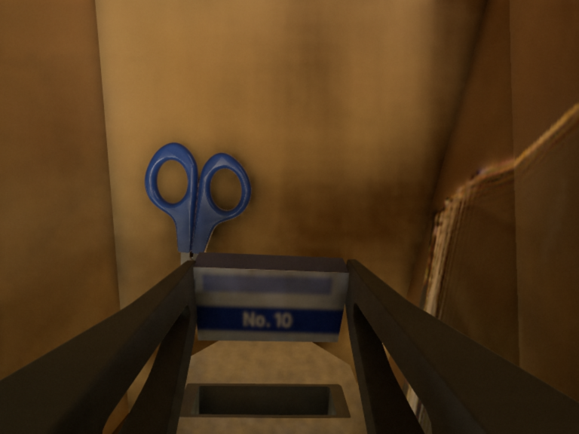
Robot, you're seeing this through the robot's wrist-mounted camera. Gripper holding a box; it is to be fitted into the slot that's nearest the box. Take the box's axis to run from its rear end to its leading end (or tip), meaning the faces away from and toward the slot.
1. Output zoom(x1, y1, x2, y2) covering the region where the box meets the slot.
zoom(130, 124, 440, 434)
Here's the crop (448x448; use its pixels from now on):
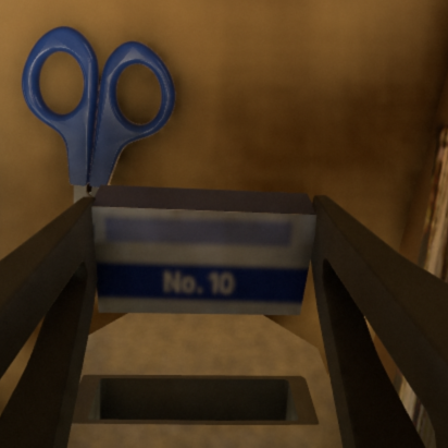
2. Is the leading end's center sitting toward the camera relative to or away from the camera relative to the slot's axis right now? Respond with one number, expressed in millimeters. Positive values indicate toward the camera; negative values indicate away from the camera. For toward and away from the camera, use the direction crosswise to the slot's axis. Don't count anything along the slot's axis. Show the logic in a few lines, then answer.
Leading end at (201, 298), slot at (194, 398)
Gap along the axis ≈ 26.3 mm
Pushed straight in, it lands at (197, 389)
Its miss has a component of 8.8 px away from the camera
Scale that way ≈ 2.8 px/mm
Offset = 8.8 / 2.8 = 3.1 mm
Answer: -3.1
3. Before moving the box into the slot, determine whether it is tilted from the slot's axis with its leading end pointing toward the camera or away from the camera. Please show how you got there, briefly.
If it were straight, the box would be seen about 60° from end-on
It's seen about 55° from end-on
Its rear end leans 60 - 55 = 5° toward the camera, so its leading end points away from the camera
Answer: Away
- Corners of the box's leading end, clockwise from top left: (108, 282), (291, 285), (301, 316), (97, 313)
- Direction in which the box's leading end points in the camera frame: [-0.06, 0.96, 0.27]
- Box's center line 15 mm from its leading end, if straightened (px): (203, 243)
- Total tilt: 5°
